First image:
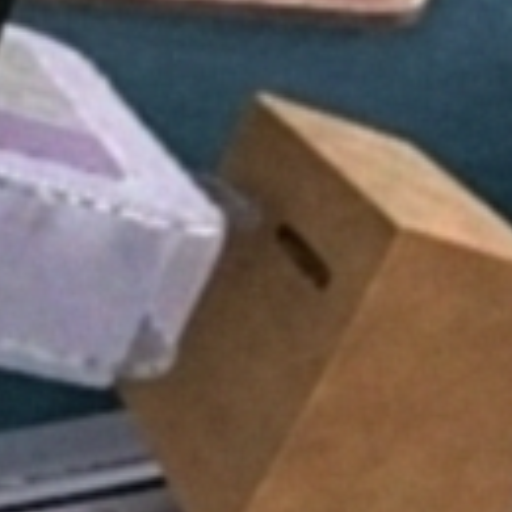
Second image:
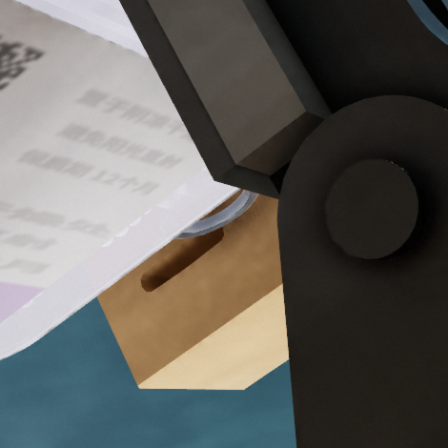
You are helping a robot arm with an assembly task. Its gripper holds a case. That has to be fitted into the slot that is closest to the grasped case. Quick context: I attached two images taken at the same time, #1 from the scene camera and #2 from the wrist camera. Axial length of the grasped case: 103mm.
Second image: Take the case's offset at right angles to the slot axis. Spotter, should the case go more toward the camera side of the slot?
No
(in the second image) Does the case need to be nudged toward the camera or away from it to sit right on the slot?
Away from it
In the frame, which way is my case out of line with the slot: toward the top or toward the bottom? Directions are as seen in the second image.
top
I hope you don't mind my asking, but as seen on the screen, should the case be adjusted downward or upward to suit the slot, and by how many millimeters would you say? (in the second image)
Downward, 7 mm
